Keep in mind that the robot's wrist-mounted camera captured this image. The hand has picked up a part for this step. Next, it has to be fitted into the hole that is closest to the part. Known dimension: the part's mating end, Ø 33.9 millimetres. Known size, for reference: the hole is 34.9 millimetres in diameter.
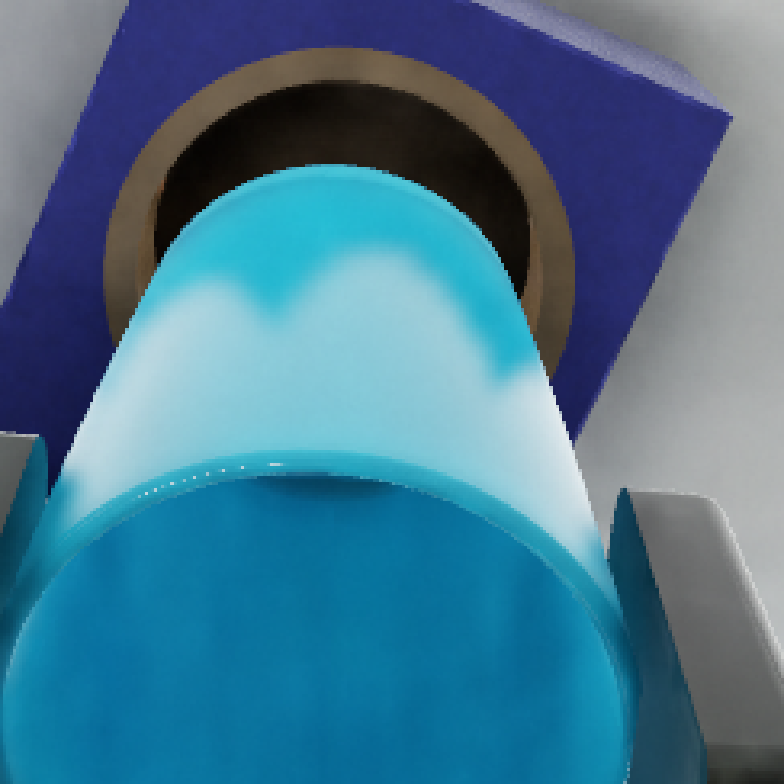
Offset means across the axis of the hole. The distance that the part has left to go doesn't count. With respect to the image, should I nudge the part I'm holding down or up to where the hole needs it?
up

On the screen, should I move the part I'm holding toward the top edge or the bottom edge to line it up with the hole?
top

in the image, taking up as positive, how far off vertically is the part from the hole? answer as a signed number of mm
-2.3 mm

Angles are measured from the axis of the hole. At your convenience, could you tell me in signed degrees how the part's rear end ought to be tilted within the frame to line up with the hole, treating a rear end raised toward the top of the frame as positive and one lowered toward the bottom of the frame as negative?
+12.9°

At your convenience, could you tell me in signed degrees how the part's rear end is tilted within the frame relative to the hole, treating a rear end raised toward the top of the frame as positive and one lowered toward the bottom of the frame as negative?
-12.9°
